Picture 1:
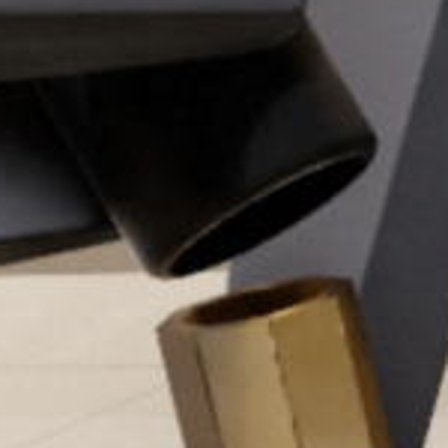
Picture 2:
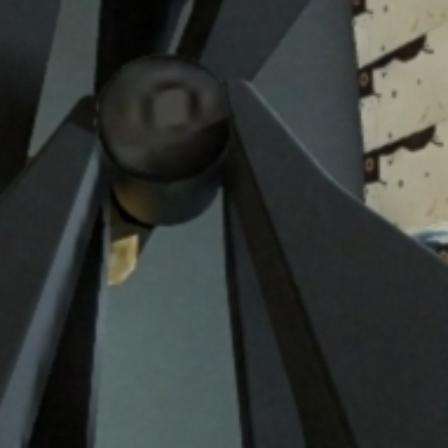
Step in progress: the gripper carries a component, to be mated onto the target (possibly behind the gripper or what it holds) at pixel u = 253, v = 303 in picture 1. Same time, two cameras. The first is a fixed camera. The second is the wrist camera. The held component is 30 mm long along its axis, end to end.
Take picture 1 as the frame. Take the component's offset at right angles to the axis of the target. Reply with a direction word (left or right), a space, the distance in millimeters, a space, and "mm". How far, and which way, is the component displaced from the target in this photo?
right 2.0 mm
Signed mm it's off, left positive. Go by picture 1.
-2.0 mm
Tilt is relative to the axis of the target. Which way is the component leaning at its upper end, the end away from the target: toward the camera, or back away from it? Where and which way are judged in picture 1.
Back away from it
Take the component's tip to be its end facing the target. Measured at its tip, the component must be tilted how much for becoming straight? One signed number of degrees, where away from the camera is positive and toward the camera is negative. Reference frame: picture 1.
+21°
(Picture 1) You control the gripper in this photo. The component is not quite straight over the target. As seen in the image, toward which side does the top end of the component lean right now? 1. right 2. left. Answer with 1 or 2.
2
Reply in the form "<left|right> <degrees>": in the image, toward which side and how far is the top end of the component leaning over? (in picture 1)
left 17
